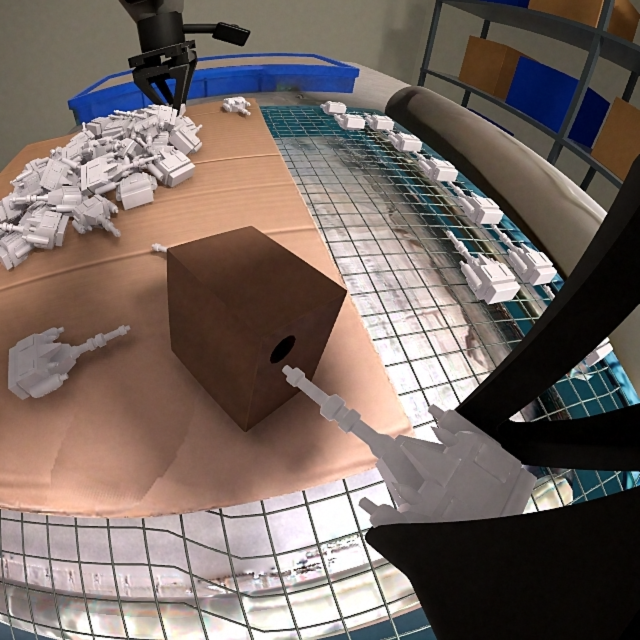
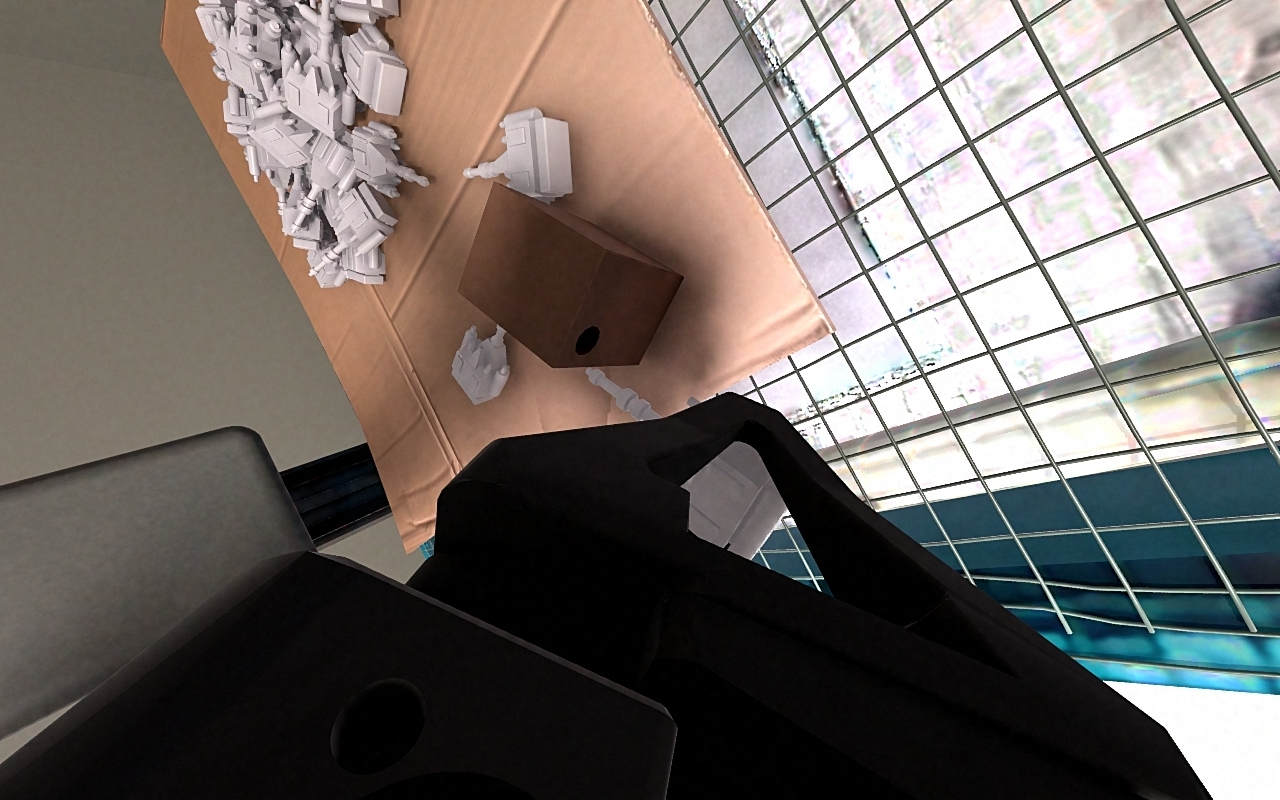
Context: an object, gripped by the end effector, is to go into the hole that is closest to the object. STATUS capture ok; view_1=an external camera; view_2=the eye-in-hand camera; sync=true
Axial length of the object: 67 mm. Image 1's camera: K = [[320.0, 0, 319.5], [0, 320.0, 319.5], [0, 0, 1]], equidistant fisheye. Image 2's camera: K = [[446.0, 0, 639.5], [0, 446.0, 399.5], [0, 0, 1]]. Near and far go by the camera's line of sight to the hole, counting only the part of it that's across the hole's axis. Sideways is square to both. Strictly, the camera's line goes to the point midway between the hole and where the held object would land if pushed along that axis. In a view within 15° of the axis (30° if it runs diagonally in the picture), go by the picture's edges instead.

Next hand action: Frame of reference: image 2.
Shift the object 7.0 mm toward the top of the picture. Then guide it straight in.
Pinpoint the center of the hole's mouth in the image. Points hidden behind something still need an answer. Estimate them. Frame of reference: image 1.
[283, 349]
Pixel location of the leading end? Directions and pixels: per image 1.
[284, 368]
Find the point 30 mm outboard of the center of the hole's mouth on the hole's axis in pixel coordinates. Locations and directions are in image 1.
[365, 419]
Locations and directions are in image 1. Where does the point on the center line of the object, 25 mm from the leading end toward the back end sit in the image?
[362, 430]
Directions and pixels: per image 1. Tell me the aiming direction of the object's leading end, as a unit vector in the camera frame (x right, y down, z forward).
[-0.76, -0.55, 0.35]
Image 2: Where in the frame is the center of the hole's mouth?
[587, 340]
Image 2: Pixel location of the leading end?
[588, 370]
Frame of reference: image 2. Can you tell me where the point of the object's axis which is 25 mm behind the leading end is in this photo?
[650, 417]
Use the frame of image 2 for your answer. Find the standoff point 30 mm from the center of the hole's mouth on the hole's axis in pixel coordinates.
[662, 395]
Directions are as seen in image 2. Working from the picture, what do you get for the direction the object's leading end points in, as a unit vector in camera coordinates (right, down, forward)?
[-0.74, -0.54, 0.40]
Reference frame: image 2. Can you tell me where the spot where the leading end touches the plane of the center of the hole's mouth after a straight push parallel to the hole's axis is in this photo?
[573, 359]
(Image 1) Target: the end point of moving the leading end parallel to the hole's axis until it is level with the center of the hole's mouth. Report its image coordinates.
[268, 353]
